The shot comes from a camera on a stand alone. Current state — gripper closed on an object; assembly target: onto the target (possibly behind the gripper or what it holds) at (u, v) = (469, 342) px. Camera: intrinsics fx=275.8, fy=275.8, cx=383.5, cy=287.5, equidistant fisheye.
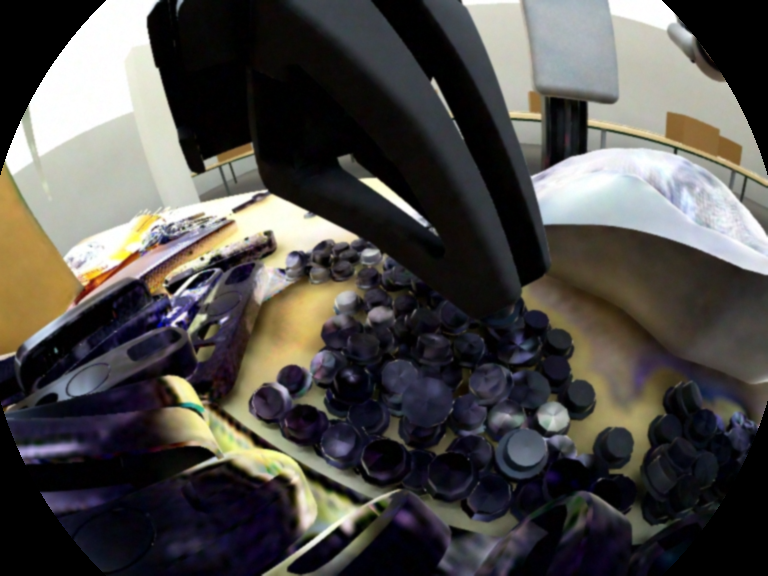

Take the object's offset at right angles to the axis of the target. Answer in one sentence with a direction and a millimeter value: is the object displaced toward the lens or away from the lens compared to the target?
It is displaced 7.7 mm toward the lens.

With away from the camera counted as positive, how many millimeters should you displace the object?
7.7 mm
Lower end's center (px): x=492, y=307
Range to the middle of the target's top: 8.8 cm
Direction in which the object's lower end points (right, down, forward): [0.08, 0.74, 0.67]
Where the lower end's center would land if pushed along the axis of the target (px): x=484, y=363
